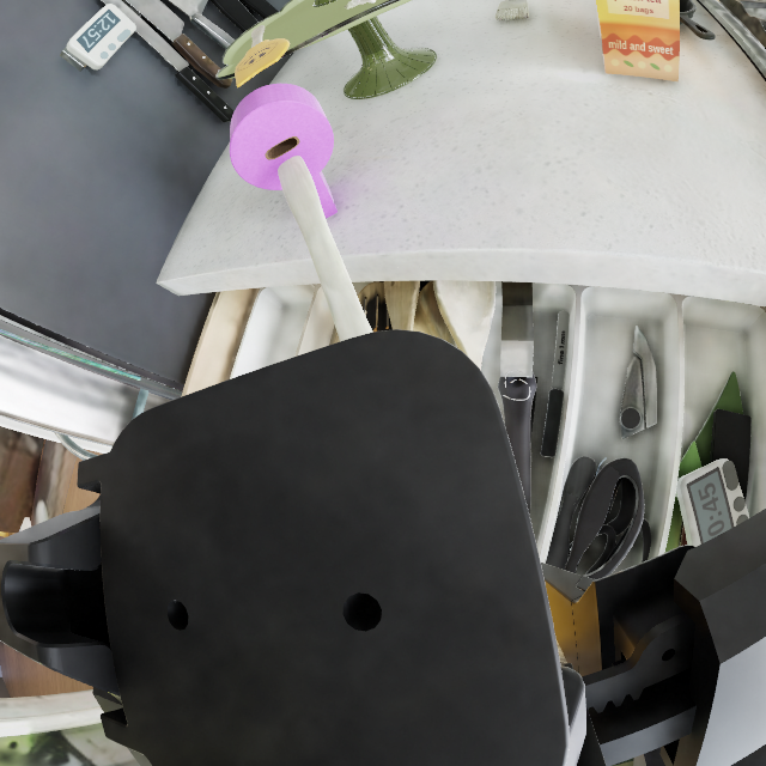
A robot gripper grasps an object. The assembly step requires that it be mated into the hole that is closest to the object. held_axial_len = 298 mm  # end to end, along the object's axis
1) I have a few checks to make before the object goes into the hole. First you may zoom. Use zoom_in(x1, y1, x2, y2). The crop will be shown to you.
zoom_in(230, 110, 350, 230)
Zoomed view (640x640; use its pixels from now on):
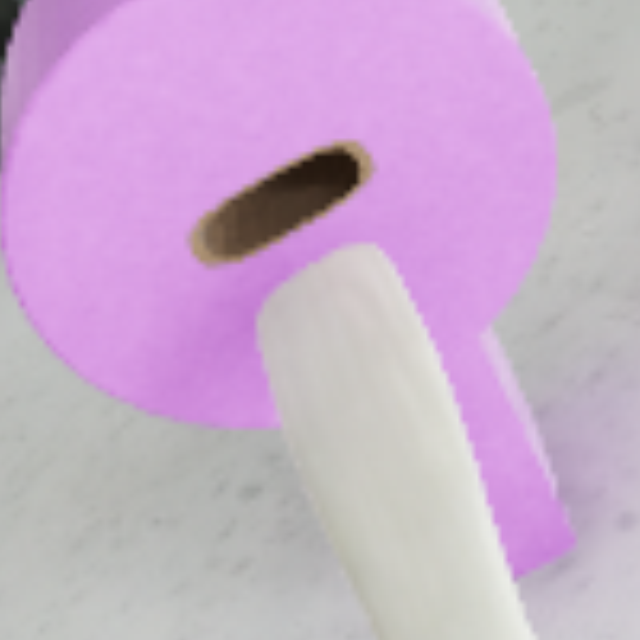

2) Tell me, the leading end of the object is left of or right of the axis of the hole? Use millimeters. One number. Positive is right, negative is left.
+2.3

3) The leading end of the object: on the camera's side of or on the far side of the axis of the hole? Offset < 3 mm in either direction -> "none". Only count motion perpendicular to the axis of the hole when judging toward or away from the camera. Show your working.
Leading end at [315, 274], hole at [280, 203]
Gap along the axis ≈ 15.1 mm
Pushed straight in, it lands at [303, 223]
Its miss has a component of 24.3 px away from the camera
Scale that way ≈ 6.43 px/mm
Offset = 24.3 / 6.43 = 3.8 mm
Final answer: far side

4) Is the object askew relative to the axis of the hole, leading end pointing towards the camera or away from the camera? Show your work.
If it were straight, the object would be seen about 29° from end-on
It's seen about 34° from end-on
Its back end leans 34 - 29 = 5° away from the camera, so its leading end points towards the camera
Final answer: towards

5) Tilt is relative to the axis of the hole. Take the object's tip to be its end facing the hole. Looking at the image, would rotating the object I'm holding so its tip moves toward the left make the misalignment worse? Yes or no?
Yes

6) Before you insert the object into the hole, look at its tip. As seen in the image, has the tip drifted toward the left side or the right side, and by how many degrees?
The left side, 3 degrees

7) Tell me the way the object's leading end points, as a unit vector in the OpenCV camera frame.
[-0.34, -0.87, 0.35]

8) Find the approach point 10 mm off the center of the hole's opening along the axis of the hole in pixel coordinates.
[287, 237]

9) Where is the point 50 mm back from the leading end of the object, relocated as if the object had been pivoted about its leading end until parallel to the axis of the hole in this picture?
[367, 486]
